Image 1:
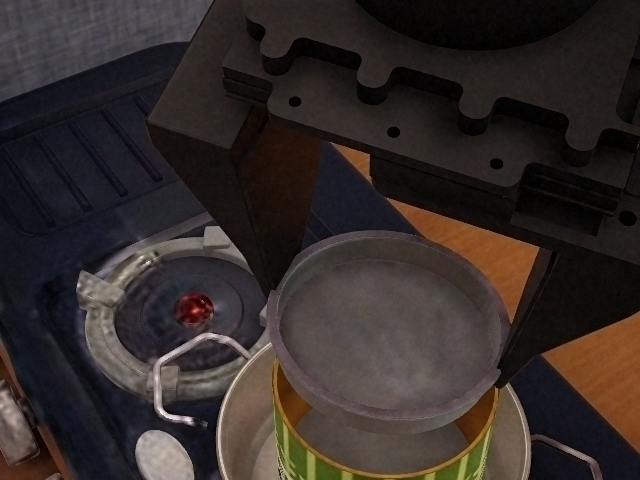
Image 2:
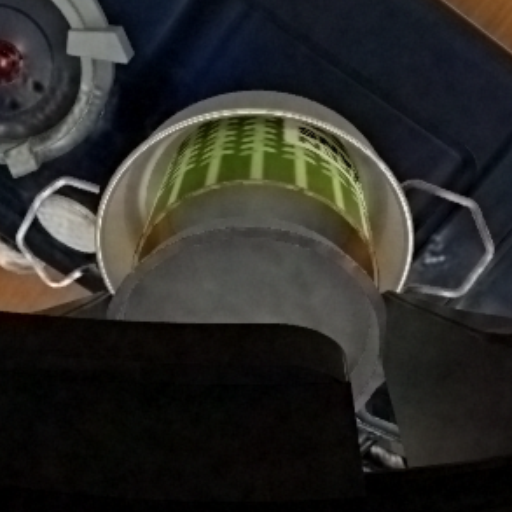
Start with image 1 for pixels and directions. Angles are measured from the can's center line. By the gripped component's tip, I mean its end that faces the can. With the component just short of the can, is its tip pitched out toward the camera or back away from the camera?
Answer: Out toward the camera

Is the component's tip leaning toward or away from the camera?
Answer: It's leaning toward the camera.

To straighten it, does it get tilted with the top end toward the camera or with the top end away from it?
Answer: Top toward

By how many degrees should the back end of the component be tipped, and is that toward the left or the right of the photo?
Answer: 3.8°, toward the left.

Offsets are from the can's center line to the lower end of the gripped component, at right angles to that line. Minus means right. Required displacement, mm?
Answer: -1 mm

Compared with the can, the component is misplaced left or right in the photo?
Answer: Left

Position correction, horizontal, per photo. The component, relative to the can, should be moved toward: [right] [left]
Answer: Right
